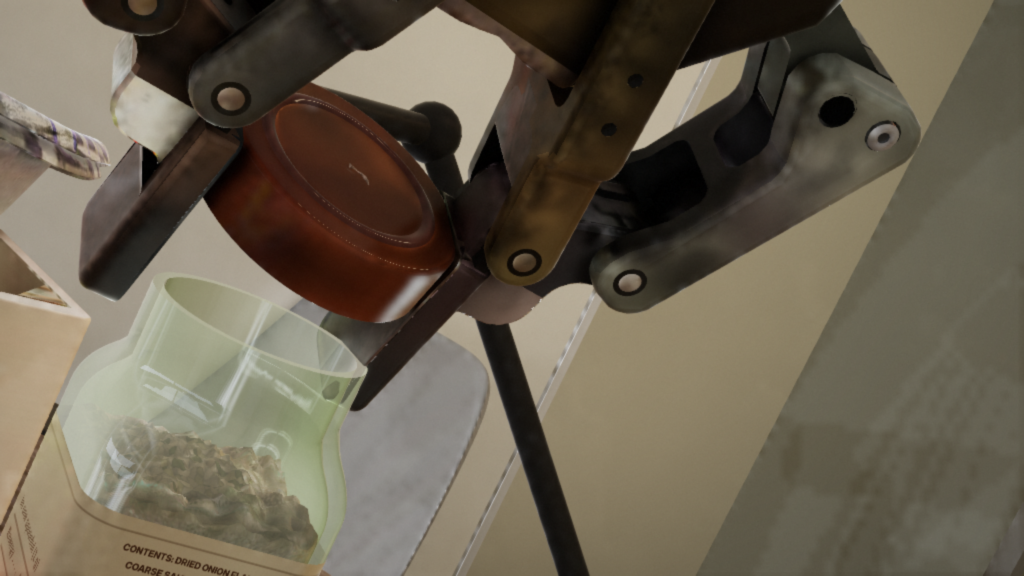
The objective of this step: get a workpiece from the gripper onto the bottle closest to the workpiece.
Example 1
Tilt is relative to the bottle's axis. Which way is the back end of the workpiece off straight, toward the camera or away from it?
Toward the camera, by 19.8°.
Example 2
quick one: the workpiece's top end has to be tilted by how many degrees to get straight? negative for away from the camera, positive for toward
-19.8°
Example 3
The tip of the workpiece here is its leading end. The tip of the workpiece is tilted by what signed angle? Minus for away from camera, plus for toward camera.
-19.8°
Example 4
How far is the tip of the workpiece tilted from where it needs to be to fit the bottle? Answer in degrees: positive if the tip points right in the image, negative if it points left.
-13.8°
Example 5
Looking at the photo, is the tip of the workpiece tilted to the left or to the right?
To the left.
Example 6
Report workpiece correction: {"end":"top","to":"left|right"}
{"end":"top","to":"left"}
